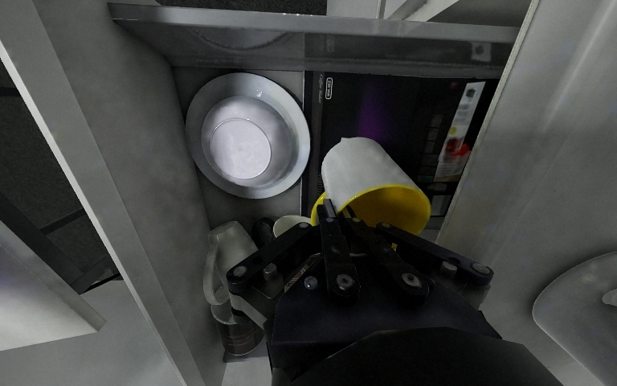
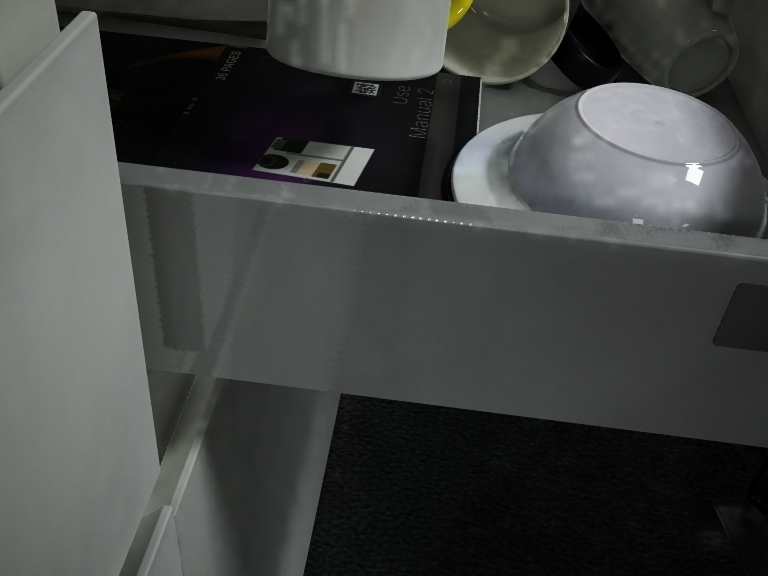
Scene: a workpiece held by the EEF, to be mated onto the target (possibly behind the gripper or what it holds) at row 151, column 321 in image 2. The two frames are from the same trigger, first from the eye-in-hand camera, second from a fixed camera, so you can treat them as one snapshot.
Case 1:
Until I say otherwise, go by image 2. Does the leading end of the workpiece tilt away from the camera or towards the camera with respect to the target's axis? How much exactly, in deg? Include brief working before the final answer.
Leading end at (354, 58)
20 mm back along its center line: (358, 13)
If it were straight, that would be at (356, 15)
The difference has a component of 3.7 px away from the camera
At about 0.89 px/mm, that's 3.7 / 0.89 = 4.2 mm
Its back end leans asin(4.2 / 20) = 12° that way, so its leading end points towards the camera
Answer: Towards, 12°
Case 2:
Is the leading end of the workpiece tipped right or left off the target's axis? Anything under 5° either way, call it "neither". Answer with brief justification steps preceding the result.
Leading end at (354, 58)
20 mm back along its center line: (358, 13)
If it were straight, that would be at (356, 15)
The difference has a component of 1.9 px right
At about 2.27 px/mm, that's 1.9 / 2.27 = 0.8 mm
Its back end leans asin(0.8 / 20) = 2° that way, so its leading end points left
Answer: neither
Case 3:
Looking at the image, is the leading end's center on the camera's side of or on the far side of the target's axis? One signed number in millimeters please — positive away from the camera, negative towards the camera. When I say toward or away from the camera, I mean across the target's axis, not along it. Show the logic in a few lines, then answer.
Image 2: leading end at (354, 58), target at (321, 151)
Image 1: leading end at (353, 167), target at (352, 156)
Let g be the gap along the axis, d the offset away from image 2's camera, and s the offset to the right in image 2
s ≈ 13.6 mm
In image 2 it looks 42.4 mm out along the axis: 0.86 g + 0.51 d - 0.01 s = 42.4
In image 1 it looks 10.1 mm across the axis (down is positive): 0.71 d + 0.7 s = 10.1
Solving: g = 49.0 mm, d = 0.8 mm
Answer: +0.8
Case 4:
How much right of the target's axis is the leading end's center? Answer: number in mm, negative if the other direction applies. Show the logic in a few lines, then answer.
Leading end at (354, 58), target at (321, 151)
Gap along the axis ≈ 49.0 mm
Pushed straight on, it lands at (349, 152)
Its miss has a component of 27.8 px right
Scale that way ≈ 2.04 px/mm
Offset = 27.8 / 2.04 = 13.6 mm
Answer: +13.6
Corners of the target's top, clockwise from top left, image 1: (303, 69), (422, 76), (386, 216), (300, 216)
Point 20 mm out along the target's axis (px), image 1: (356, 159)
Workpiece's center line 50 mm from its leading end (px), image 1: (364, 191)
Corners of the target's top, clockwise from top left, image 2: (225, 46), (483, 77), (467, 312), (86, 260)
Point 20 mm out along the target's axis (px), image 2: (322, 115)
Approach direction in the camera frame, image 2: [-0.07, 0.77, 0.64]
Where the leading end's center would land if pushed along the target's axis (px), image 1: (343, 157)
